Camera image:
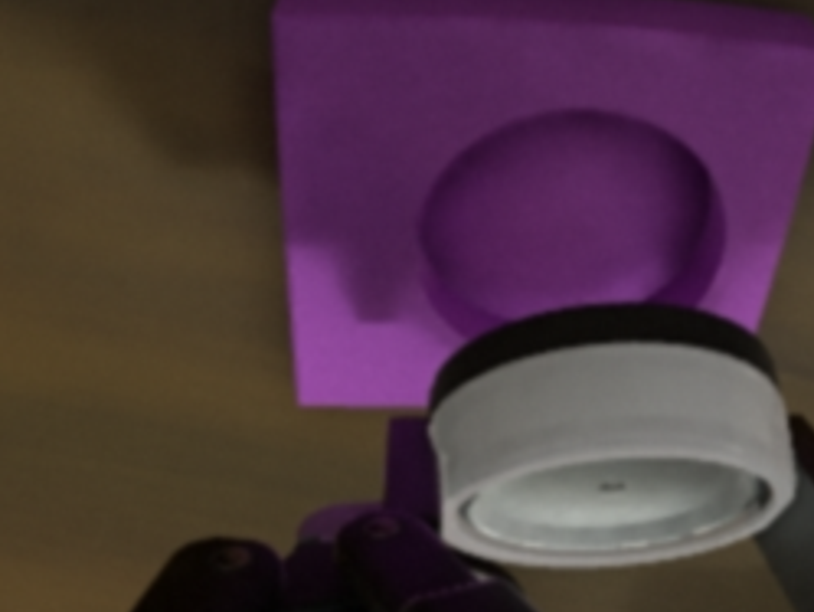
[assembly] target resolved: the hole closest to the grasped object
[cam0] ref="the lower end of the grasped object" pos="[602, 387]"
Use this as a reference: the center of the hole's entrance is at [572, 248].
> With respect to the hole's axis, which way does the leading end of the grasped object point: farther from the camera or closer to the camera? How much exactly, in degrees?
Closer, 20.6°

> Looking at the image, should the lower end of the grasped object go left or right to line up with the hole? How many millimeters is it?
Left, 0.5 mm

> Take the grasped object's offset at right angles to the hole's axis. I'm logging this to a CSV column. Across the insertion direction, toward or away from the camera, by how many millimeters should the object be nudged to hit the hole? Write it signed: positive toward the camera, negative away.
2.7

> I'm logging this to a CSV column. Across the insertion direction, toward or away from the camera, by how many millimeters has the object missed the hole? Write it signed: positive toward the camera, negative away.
-2.7

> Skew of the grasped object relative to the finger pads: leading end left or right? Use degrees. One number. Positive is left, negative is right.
0.2

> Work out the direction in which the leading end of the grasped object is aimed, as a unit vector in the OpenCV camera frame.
[-0.03, -0.94, 0.33]

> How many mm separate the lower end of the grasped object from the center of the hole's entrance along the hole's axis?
36.9 mm

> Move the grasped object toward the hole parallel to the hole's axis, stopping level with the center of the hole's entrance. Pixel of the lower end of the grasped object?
[576, 258]

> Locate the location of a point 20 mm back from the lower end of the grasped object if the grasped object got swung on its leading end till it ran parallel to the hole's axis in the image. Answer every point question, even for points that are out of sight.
[619, 476]
